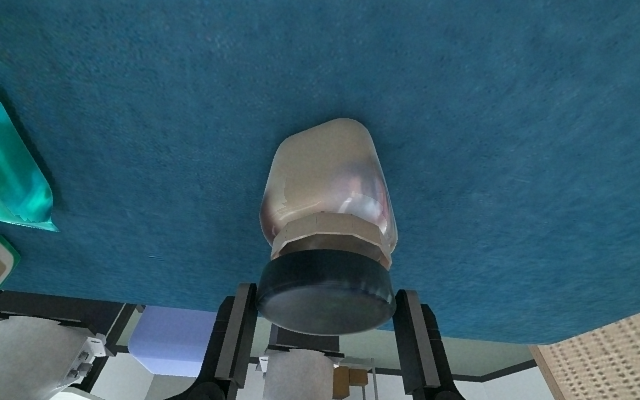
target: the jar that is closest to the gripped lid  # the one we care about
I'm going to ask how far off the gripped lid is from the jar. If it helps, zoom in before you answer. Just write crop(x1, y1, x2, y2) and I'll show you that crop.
crop(190, 160, 430, 400)
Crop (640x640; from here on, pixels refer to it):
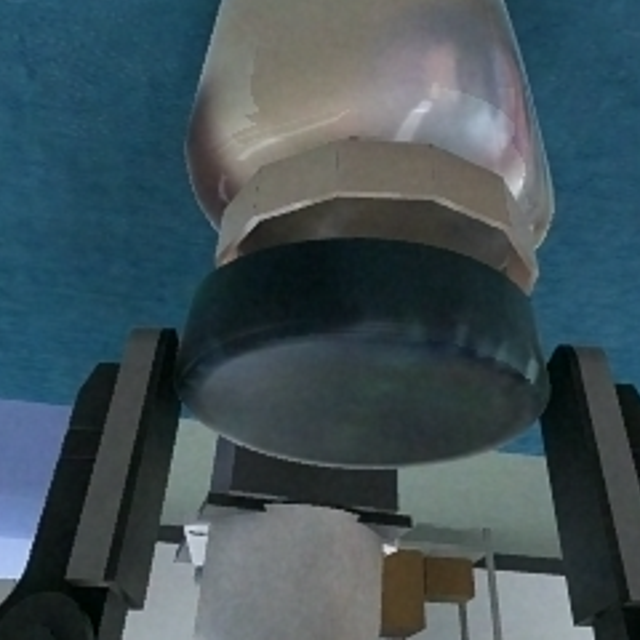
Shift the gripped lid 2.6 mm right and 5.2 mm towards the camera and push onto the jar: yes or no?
Yes. It's already straight, so go ahead.
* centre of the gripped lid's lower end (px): [361, 336]
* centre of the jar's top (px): [374, 289]
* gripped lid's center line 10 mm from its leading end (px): [360, 389]
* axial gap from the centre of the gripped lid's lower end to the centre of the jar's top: 7.0 mm
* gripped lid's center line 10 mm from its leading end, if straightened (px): [360, 388]
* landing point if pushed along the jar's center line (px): [361, 302]
